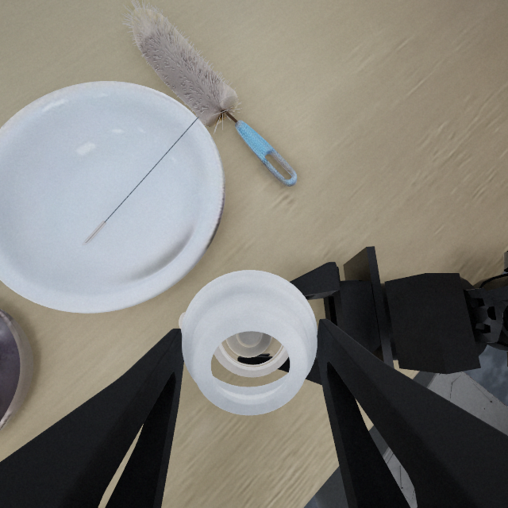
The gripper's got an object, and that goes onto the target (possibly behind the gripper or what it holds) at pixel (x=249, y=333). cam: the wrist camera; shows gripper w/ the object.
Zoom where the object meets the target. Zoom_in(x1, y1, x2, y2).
zoom_in(130, 200, 360, 430)
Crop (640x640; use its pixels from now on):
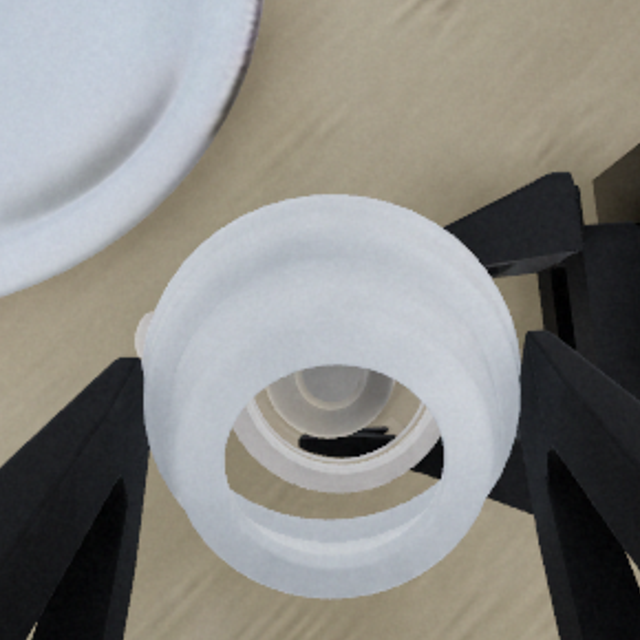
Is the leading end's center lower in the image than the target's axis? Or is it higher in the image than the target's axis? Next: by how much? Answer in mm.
1 mm higher
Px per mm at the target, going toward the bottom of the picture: 6.3
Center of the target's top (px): (332, 371)
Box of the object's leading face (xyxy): [145, 192, 514, 535]
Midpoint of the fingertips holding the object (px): (333, 378)
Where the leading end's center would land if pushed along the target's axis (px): (329, 368)
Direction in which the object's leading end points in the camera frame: [-0.03, -0.20, 0.98]
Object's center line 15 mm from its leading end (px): (334, 428)
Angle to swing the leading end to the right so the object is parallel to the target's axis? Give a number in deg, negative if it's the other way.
0
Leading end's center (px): (331, 371)
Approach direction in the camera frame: [-0.03, 0.23, 0.97]
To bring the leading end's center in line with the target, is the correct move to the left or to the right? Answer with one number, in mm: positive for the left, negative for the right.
0
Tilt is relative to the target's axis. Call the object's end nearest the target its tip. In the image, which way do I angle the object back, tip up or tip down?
Tip down
